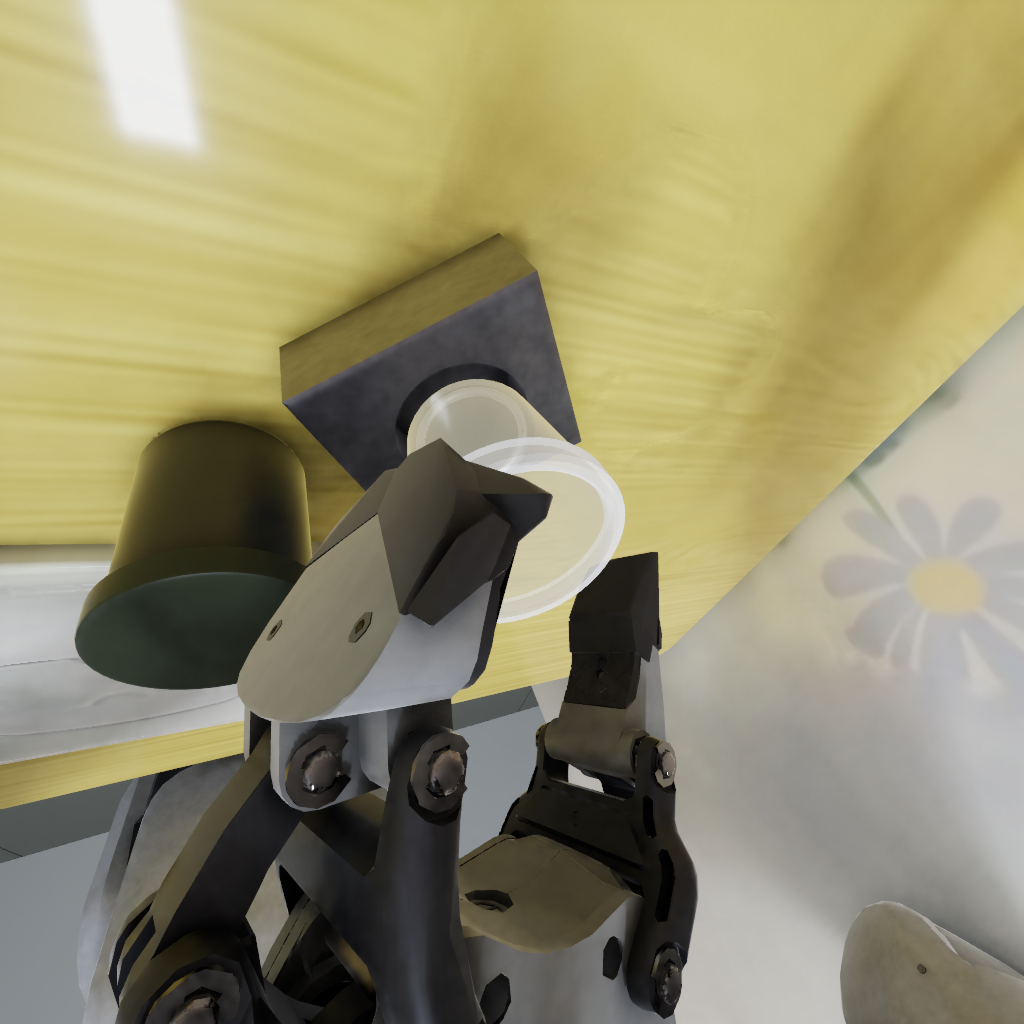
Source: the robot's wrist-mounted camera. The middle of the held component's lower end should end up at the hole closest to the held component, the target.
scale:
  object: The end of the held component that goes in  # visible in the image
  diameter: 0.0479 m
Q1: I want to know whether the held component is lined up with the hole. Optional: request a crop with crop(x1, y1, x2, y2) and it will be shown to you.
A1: crop(270, 300, 640, 670)
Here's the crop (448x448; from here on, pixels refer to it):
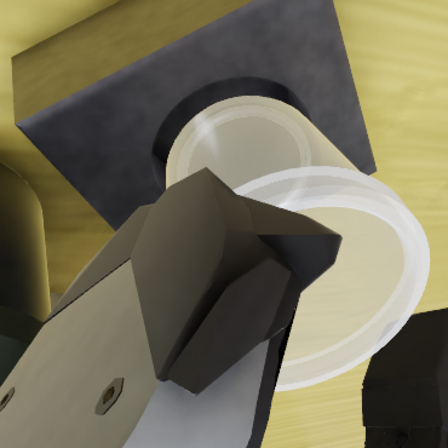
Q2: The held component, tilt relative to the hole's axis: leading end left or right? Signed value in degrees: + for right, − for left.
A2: +1
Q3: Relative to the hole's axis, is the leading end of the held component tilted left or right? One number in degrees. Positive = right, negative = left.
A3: +1
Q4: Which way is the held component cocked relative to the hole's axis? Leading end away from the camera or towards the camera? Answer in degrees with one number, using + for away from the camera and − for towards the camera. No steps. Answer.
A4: +8
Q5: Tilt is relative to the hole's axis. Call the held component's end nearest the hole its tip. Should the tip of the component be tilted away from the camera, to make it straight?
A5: No
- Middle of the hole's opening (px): (235, 153)
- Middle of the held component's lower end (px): (244, 166)
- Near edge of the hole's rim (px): (203, 86)
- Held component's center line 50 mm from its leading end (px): (295, 282)
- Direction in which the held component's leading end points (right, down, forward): [-0.29, -0.62, 0.73]
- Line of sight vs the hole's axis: 39 degrees
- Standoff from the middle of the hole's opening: 7 mm
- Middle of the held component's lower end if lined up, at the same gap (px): (243, 168)
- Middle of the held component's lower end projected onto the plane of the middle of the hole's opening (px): (237, 151)
